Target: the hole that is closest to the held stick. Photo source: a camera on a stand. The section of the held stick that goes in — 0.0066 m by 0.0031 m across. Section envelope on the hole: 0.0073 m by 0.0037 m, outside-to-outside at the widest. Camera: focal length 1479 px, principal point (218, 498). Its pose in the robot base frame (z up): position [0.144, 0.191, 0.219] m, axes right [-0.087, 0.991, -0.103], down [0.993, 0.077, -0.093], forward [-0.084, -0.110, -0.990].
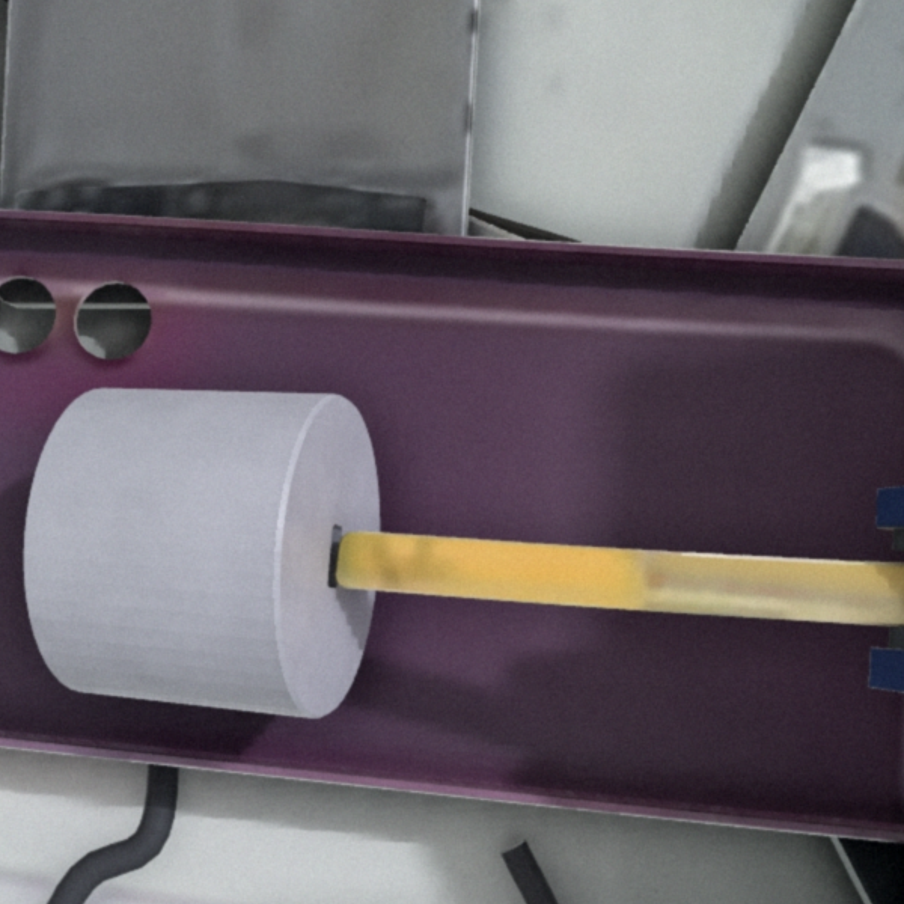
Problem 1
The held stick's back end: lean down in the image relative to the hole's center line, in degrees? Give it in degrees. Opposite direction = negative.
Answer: 0
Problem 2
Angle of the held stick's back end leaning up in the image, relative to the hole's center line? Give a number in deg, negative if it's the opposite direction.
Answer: 0
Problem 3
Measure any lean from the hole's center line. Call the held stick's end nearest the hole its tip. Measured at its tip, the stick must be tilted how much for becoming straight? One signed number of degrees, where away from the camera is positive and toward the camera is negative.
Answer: -7°
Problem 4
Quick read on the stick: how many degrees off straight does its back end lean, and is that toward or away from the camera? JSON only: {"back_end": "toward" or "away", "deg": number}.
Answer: {"back_end": "toward", "deg": 7}
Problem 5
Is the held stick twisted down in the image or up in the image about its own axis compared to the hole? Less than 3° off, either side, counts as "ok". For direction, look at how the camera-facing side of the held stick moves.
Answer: Down
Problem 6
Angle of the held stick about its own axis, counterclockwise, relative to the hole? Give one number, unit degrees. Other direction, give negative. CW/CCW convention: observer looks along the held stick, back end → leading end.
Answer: +7
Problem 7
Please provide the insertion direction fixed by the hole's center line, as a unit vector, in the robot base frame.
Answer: [0.00, -0.96, -0.28]
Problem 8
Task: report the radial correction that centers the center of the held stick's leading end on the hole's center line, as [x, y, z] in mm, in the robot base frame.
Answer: [-0.3, -0.1, 0.5]
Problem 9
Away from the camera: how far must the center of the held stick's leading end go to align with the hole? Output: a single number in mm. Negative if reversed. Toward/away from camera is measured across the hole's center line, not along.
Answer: -0.5
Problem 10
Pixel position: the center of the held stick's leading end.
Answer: (339, 559)
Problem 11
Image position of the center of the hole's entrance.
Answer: (334, 556)
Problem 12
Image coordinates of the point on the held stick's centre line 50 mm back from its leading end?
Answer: (799, 587)
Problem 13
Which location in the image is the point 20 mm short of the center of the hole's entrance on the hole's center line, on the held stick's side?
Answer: (507, 568)
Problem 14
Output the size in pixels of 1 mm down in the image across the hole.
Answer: 8.7
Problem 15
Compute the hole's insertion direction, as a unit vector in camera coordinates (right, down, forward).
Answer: [-0.92, -0.05, 0.38]
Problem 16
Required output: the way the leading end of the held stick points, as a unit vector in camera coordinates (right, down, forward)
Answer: [-0.87, -0.04, 0.48]
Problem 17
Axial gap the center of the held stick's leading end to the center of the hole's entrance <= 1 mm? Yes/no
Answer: Yes
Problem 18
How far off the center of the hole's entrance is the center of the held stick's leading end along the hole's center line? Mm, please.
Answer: 0.4 mm
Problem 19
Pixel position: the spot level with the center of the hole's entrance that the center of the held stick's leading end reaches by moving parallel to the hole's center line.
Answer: (335, 559)
